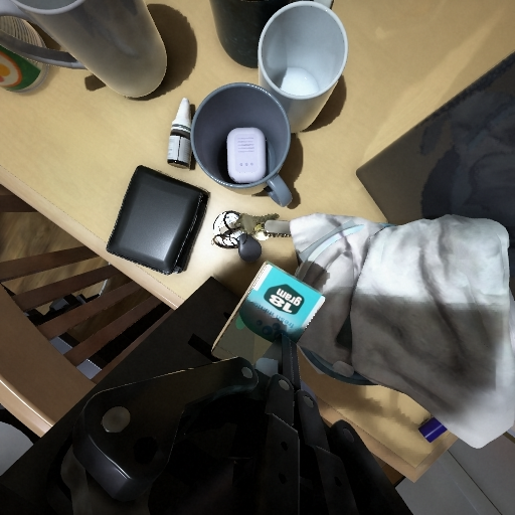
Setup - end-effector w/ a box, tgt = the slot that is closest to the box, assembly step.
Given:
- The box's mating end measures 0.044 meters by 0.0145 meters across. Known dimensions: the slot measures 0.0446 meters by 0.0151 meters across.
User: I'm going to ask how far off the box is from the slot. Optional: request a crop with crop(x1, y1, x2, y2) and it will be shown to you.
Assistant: crop(150, 290, 360, 500)
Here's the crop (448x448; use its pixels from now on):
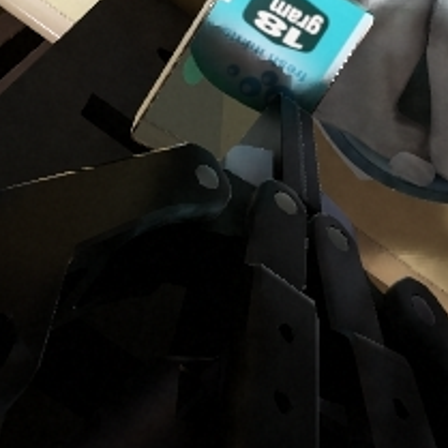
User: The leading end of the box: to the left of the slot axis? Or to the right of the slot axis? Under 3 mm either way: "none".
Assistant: right
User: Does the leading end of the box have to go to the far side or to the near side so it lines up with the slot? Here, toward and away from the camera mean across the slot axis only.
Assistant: far side
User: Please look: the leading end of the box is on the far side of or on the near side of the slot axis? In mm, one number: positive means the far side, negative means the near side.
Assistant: -5
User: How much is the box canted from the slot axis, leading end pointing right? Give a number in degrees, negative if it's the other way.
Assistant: 7
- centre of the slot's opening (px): (140, 141)
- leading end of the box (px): (191, 159)
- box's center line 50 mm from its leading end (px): (274, 25)
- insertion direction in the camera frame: [-0.61, 0.78, 0.11]
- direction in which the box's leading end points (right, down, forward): [-0.51, 0.85, 0.10]
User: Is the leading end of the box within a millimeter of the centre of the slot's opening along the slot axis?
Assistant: no
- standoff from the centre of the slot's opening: 10 mm
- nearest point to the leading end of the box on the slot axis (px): (159, 118)
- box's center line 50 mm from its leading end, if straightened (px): (291, 38)
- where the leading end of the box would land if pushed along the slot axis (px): (171, 183)
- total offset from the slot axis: 17 mm
